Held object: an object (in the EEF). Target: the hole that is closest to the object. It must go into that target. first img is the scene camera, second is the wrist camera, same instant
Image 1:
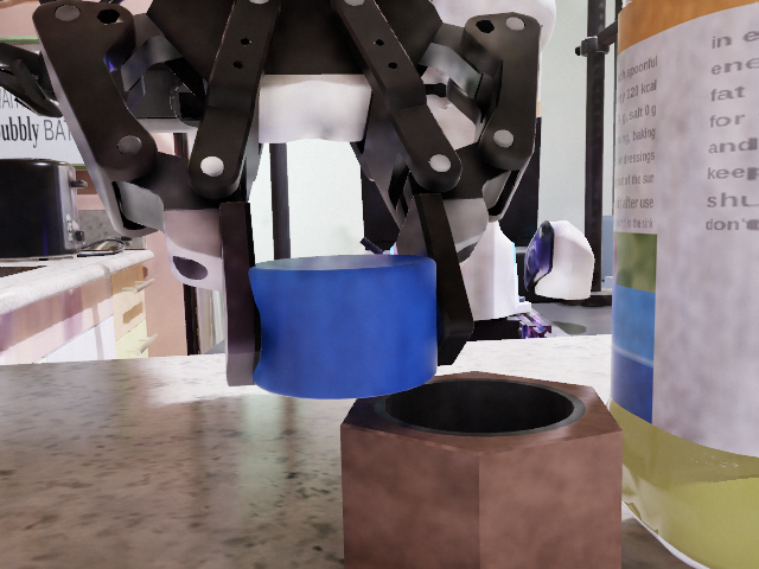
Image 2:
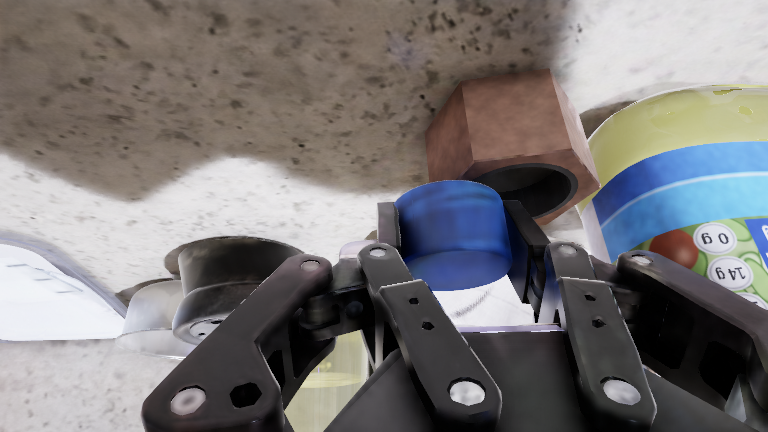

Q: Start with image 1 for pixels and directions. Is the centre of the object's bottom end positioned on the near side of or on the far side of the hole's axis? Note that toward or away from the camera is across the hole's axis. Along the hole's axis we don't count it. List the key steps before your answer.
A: Image 1: leading end at x=345, y=375, hole at x=476, y=403
Image 2: leading end at x=445, y=208, hole at x=514, y=197
Let g be the gap along the axis, d the offset away from image 1's camera, and s the offset to the right in image 1
s ≈ -30.0 mm
In image 1 it looks 5.9 mm out along the axis: 0.96 g + 0.27 d + 0.03 s = 5.9
In image 2 it looks -1.1 mm out along the axis: 0.88 g - 0.39 d + 0.28 s = -1.1
Solving: g = 7.6 mm, d = -1.7 mm
Answer: Near side
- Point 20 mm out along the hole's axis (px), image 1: x=476, y=317
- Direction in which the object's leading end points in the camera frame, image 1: [0.03, 0.99, 0.12]
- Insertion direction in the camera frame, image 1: [0.02, 0.99, 0.11]
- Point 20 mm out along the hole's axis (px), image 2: x=523, y=242
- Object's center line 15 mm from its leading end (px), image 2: x=449, y=244
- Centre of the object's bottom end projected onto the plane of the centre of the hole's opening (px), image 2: x=443, y=191
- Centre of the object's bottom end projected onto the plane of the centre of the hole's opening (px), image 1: x=346, y=407

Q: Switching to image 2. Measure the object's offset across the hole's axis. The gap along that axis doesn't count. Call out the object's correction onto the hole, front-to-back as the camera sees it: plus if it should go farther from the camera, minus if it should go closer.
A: +13.7 mm

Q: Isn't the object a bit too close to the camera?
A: Yes
